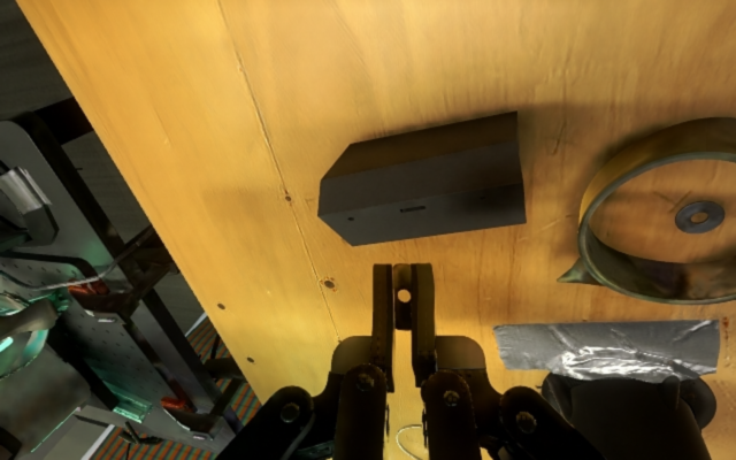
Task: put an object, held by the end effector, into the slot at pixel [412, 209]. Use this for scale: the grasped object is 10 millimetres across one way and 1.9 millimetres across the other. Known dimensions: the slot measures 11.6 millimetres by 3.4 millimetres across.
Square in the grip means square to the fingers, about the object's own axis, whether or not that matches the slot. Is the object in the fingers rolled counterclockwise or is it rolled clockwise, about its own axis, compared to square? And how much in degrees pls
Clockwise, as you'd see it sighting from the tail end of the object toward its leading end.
10° clockwise
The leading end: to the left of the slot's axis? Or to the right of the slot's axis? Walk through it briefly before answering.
Leading end at (403,264), slot at (412,209)
Gap along the axis ≈ 30.5 mm
Pushed straight in, it lands at (402,195)
Its miss has a component of 9.9 px left
Scale that way ≈ 2.32 px/mm
Offset = 9.9 / 2.32 = 4.3 mm
So: left
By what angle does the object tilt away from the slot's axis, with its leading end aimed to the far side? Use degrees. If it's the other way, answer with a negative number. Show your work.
If it were straight, the object would be seen about 71° from end-on
It's seen about 64° from end-on
Its tail end leans 71 - 64 = 7° to the near side, so its leading end points to the far side
So: 7
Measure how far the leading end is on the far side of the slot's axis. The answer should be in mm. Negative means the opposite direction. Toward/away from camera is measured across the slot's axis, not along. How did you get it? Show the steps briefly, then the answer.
Leading end at (403,264), slot at (412,209)
Gap along the axis ≈ 30.5 mm
Pushed straight in, it lands at (402,195)
Its miss has a component of 14.2 px to the near side
Scale that way ≈ 1.1 px/mm
Offset = 14.2 / 1.1 = 12.9 mm
So: -12.9
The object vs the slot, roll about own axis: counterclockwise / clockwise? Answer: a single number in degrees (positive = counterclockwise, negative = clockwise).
-27
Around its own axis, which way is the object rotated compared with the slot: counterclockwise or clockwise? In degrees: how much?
27° clockwise
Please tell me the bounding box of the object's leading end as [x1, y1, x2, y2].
[392, 262, 415, 266]
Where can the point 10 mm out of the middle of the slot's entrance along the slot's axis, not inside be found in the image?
(413,229)
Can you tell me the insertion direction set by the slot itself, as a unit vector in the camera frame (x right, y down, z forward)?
[0.02, -0.91, 0.41]
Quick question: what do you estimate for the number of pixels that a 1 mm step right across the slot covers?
2.2
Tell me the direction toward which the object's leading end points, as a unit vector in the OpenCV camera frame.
[0.04, -0.86, 0.51]
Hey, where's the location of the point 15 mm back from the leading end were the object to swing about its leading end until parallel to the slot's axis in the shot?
(404,302)
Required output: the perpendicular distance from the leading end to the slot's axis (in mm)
13.6
